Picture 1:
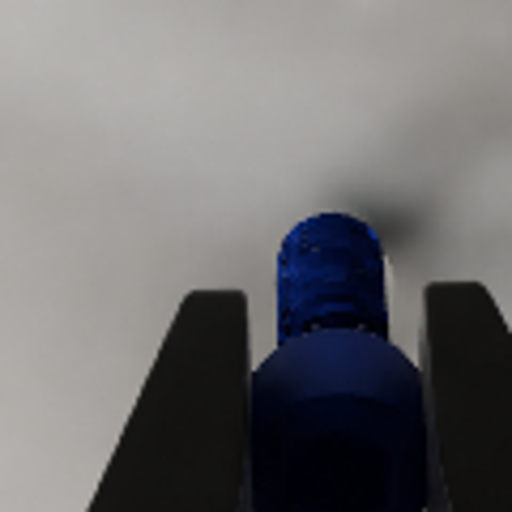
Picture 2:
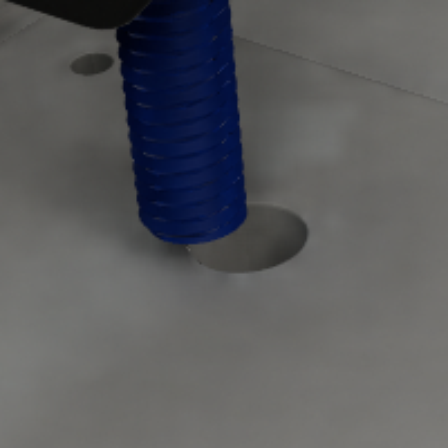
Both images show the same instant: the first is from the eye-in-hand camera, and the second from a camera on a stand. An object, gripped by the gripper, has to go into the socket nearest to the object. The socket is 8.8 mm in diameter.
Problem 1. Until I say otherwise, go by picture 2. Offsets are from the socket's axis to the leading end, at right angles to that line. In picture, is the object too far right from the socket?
No
